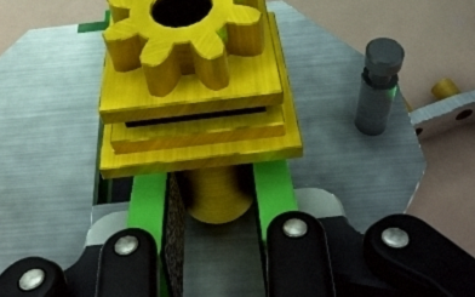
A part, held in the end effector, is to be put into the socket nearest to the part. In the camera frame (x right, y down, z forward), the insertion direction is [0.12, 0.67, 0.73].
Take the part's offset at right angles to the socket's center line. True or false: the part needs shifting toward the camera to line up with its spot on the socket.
False
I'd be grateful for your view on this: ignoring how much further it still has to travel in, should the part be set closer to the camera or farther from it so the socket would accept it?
farther
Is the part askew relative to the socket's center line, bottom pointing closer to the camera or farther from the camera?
Closer
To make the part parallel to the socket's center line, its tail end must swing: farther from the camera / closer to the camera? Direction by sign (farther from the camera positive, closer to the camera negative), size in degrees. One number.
-7
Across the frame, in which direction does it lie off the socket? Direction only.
right
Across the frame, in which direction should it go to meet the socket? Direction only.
left
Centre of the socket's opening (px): (152, 144)
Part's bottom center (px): (217, 187)
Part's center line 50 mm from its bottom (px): (193, 65)
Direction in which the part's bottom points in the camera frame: [0.13, 0.76, 0.64]
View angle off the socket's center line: 31 degrees
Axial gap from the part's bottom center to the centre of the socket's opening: 9.4 mm
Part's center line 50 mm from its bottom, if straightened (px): (196, 88)
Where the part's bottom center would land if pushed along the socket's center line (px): (220, 201)
